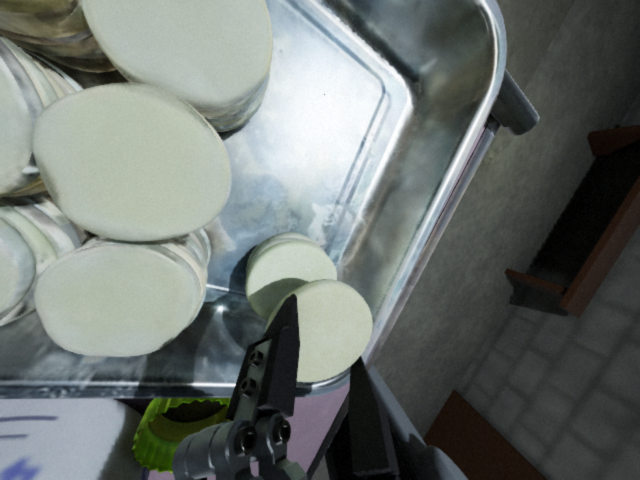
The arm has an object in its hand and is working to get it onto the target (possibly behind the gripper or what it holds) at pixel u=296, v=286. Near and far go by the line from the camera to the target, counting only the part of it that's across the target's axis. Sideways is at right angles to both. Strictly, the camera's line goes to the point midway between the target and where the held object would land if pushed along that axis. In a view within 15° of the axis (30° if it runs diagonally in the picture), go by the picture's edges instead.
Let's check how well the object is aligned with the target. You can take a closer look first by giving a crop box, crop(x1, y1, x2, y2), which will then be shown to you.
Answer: crop(210, 200, 420, 410)
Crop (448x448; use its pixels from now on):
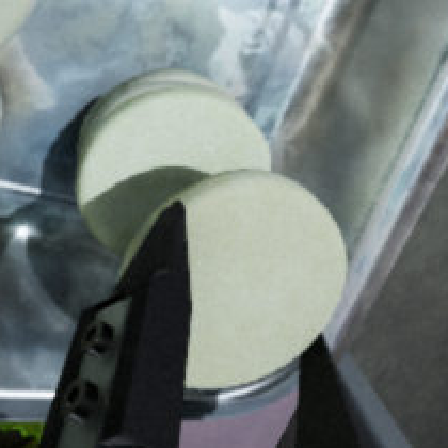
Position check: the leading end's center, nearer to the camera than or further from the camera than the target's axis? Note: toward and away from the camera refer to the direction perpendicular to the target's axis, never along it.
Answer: further
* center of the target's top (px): [184, 185]
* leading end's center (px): [236, 273]
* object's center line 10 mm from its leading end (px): [247, 294]
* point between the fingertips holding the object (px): [249, 262]
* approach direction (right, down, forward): [-0.35, -0.25, 0.90]
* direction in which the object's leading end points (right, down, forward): [-0.34, -0.26, 0.90]
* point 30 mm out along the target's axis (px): [206, 228]
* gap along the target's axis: 35.2 mm
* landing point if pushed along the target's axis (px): [205, 216]
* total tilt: 1°
